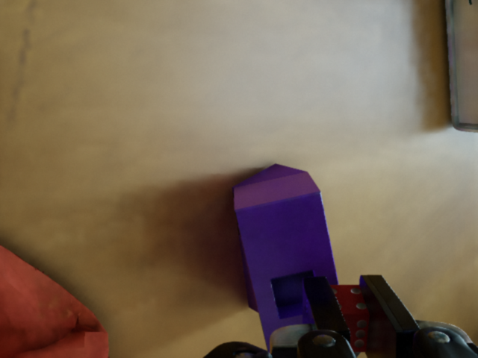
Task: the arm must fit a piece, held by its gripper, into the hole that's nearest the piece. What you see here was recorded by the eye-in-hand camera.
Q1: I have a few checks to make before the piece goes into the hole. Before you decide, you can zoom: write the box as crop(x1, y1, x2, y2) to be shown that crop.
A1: crop(230, 128, 460, 358)
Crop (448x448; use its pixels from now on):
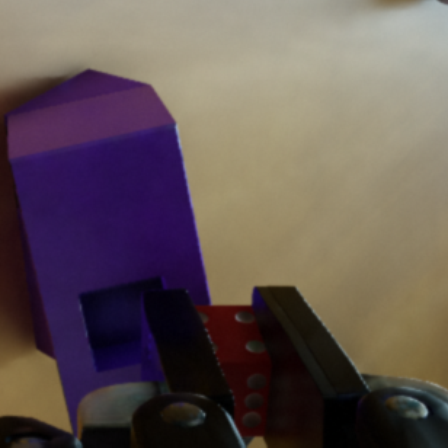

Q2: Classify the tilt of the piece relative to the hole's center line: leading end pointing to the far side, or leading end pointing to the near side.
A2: Near side

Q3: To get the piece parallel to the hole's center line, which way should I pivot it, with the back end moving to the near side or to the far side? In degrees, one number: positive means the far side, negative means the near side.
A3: -11

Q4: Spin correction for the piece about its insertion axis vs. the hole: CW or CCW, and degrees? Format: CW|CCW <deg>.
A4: CCW 13

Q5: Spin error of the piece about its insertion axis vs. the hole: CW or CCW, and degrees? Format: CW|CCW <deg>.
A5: CW 13

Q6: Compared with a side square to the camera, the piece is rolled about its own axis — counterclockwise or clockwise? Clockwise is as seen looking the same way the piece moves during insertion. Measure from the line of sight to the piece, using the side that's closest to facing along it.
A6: Clockwise

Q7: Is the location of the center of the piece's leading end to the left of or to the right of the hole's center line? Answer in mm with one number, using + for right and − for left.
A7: 12
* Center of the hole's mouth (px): (129, 324)
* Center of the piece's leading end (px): (211, 340)
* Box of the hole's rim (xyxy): [77, 275, 180, 373]
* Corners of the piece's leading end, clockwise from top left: (169, 303), (260, 302), (251, 376), (163, 376)
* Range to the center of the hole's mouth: 18.8 cm
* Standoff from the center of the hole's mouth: 14 mm
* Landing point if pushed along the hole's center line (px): (196, 305)
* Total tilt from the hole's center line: 12°
